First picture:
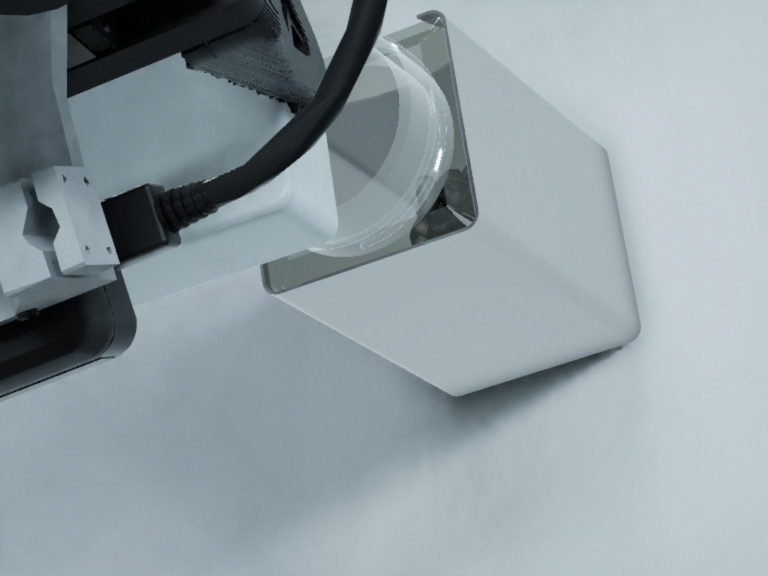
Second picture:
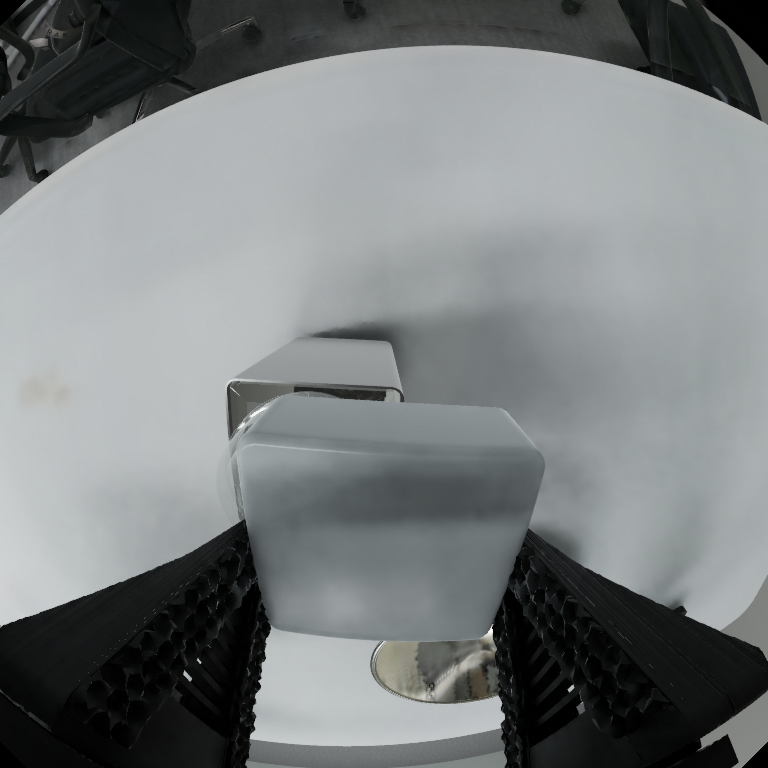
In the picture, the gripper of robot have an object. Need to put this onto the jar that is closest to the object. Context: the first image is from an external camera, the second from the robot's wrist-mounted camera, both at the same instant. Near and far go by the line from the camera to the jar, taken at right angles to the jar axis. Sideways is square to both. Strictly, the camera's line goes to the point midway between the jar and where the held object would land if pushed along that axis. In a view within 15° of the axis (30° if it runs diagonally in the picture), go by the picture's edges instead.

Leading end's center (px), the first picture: [214, 162]
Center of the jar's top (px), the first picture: [312, 123]
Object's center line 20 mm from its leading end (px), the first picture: [171, 132]
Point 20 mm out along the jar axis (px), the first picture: [270, 94]
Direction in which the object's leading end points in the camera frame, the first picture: [0.44, 0.31, 0.85]
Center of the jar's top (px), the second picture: [299, 500]
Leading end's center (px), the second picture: [385, 505]
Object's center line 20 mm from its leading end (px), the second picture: [384, 556]
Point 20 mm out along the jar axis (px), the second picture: [284, 543]
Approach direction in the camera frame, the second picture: [-0.02, -0.26, 0.97]
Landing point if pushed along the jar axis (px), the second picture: [385, 495]
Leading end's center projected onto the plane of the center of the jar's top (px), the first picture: [225, 169]
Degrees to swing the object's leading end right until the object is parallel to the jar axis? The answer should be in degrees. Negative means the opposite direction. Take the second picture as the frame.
-1
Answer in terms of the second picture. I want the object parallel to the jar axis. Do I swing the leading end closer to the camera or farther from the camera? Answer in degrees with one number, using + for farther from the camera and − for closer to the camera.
1
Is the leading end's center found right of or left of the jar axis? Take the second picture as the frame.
Right
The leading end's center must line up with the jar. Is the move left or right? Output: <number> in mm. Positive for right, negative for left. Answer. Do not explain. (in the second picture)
-23.7
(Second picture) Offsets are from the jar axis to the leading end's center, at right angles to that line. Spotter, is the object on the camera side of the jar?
Yes
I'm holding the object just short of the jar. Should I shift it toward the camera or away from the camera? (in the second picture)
I should shift it away from the camera.
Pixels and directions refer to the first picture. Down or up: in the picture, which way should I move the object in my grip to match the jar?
up
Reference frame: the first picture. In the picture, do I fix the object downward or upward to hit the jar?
Fix it upward in the picture.
